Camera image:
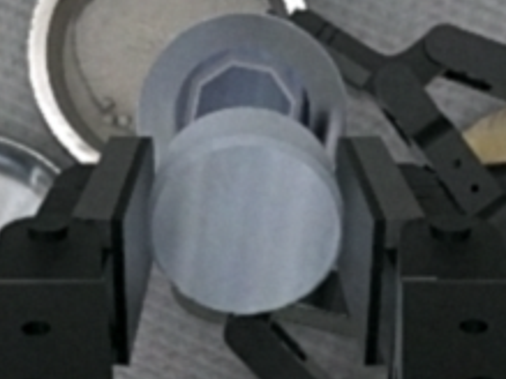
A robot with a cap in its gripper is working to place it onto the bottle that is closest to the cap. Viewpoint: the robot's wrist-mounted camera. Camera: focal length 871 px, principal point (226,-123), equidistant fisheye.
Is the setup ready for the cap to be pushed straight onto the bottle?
No. Swing the cap's tail end 18° toward the top of the picture, pivoting on its bottom. Move the cap 15.3 mm toward the top of the picture. Then slide it straight on.
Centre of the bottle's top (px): (243,112)
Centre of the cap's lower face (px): (245,193)
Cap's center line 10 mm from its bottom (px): (245,215)
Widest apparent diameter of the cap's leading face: 182 px
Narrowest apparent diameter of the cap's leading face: 164 px
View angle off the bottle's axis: 2°
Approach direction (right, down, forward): [0.01, 0.29, 0.96]
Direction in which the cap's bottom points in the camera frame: [0.02, -0.02, 1.00]
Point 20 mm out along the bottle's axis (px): (244,109)
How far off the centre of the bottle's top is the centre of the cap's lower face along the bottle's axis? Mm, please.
Hard to tell when looking along the axis: probably 33 to 53 mm. A look from the side would help.
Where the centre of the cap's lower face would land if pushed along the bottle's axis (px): (243,181)
